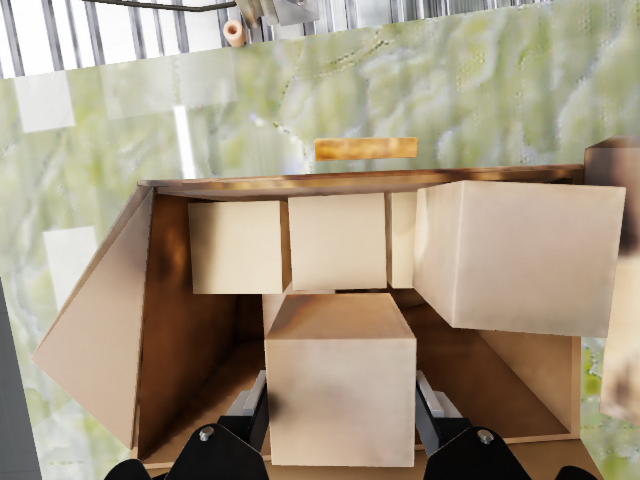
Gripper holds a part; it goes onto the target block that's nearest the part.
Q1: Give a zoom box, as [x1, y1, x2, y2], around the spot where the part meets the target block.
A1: [210, 220, 470, 480]
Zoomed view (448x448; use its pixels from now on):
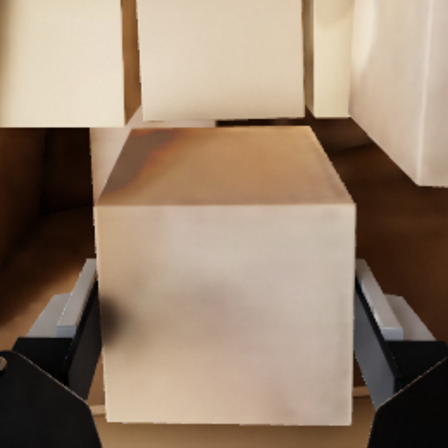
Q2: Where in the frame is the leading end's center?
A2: (221, 206)
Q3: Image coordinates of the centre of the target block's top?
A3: (153, 160)
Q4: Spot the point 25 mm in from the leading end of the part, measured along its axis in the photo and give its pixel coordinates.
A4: (222, 247)
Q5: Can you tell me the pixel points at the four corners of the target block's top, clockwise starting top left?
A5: (87, 102), (215, 99), (219, 218), (93, 219)
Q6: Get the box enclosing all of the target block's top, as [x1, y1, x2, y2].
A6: [87, 99, 219, 219]
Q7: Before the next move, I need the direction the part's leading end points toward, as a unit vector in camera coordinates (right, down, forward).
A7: [0.04, -0.15, 0.99]
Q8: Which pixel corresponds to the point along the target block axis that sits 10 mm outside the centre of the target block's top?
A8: (150, 168)
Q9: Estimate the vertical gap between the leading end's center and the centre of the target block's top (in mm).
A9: 50.4
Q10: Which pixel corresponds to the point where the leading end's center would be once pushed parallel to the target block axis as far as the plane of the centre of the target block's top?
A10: (221, 157)
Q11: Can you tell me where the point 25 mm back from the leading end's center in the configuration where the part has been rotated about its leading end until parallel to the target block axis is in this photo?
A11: (221, 242)
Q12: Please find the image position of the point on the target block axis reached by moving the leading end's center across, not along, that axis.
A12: (133, 209)
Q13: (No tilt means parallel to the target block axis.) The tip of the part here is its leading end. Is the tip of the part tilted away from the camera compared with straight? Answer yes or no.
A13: no
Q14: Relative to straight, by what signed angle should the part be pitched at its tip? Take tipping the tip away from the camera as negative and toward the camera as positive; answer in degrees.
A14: -3°
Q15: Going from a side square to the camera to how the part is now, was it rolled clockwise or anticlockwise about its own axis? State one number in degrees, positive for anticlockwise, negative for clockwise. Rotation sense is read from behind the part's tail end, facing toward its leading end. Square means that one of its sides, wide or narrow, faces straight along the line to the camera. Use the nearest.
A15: -1
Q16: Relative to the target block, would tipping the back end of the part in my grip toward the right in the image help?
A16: No
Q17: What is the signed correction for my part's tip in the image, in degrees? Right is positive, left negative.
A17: 2°
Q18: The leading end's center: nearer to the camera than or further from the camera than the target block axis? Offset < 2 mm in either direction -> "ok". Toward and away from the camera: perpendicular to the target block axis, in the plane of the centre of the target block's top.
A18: Nearer
